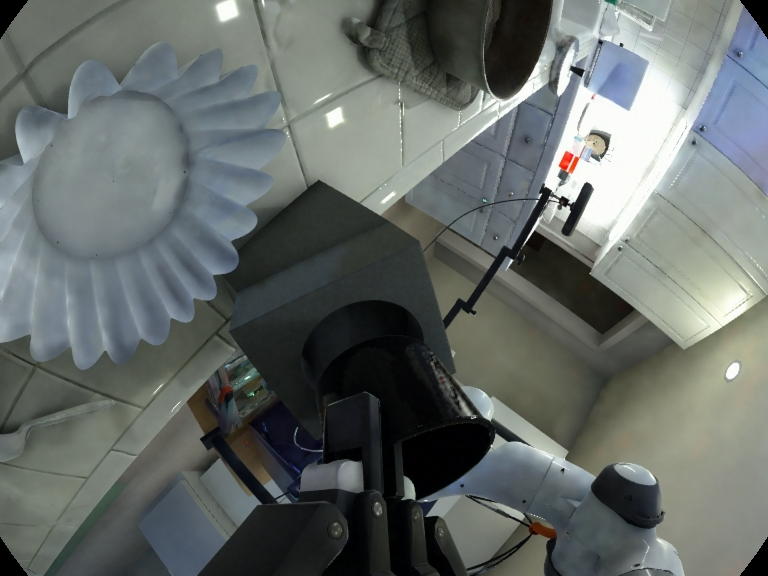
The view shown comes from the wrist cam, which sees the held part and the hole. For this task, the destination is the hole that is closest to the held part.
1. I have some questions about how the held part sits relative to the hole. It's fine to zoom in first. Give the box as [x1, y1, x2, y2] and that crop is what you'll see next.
[230, 250, 520, 540]
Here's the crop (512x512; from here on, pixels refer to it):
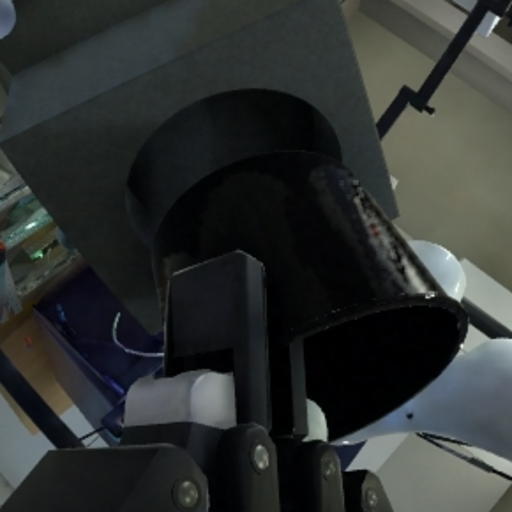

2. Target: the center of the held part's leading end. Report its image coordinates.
(259, 233)

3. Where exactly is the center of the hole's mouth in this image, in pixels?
(238, 189)

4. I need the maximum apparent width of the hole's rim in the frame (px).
223

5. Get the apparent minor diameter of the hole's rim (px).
173

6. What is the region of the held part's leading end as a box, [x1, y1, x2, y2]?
[152, 147, 357, 300]

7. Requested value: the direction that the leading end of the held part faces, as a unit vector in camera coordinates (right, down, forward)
[-0.32, -0.48, 0.81]

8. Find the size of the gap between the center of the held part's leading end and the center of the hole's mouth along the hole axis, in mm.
14.6

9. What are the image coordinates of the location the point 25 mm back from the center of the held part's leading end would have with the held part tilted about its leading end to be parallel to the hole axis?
(285, 288)

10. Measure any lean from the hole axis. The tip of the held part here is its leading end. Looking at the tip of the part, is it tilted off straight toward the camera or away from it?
Toward

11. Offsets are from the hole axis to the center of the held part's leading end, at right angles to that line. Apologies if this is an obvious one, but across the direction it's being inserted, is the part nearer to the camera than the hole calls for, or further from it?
further

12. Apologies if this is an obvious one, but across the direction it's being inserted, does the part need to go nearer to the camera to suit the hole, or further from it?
nearer

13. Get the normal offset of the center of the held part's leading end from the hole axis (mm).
7.9
